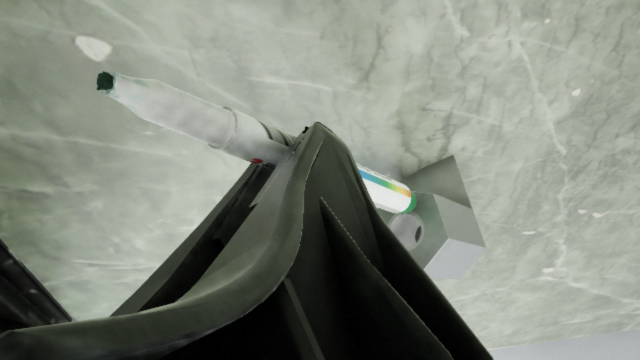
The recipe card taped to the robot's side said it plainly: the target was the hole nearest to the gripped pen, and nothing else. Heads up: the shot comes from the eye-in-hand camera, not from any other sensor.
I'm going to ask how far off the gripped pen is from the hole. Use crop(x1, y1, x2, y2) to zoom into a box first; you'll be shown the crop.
crop(330, 110, 500, 280)
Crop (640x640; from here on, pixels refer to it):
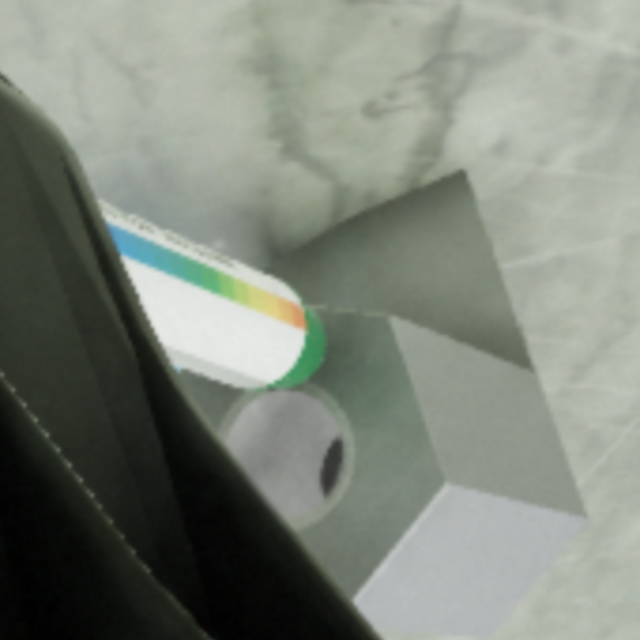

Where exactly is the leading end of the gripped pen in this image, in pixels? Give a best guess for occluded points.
(285, 345)

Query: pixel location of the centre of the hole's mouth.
(283, 454)

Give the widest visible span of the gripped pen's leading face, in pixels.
90

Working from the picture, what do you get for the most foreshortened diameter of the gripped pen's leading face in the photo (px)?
82

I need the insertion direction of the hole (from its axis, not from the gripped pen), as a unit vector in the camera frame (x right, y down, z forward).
[0.56, 0.18, 0.81]

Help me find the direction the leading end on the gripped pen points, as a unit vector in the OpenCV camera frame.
[0.54, 0.20, 0.82]

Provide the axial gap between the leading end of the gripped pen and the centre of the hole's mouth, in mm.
2

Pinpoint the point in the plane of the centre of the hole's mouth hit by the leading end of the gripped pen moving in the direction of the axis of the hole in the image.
(295, 348)
